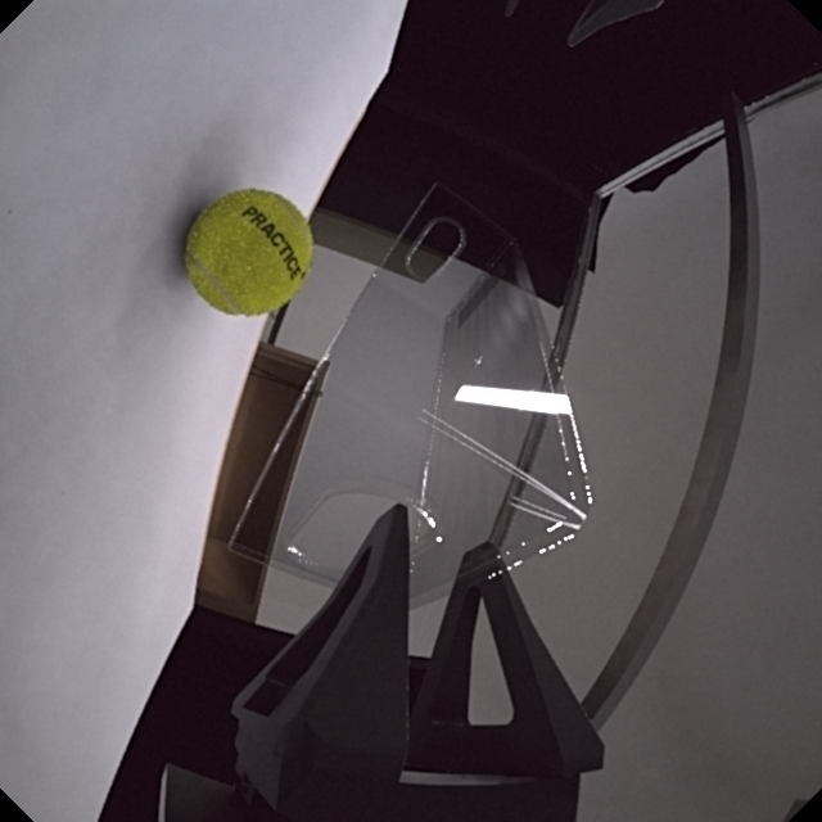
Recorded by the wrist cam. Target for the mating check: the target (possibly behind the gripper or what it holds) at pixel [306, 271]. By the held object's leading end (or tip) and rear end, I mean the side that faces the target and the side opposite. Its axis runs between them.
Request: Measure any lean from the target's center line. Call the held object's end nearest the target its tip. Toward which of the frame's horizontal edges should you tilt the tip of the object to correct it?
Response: Toward the bottom edge
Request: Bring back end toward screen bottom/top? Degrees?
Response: Toward screen top, 11°
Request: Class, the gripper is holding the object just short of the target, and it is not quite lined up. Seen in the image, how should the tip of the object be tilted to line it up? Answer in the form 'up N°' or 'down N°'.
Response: down 11°
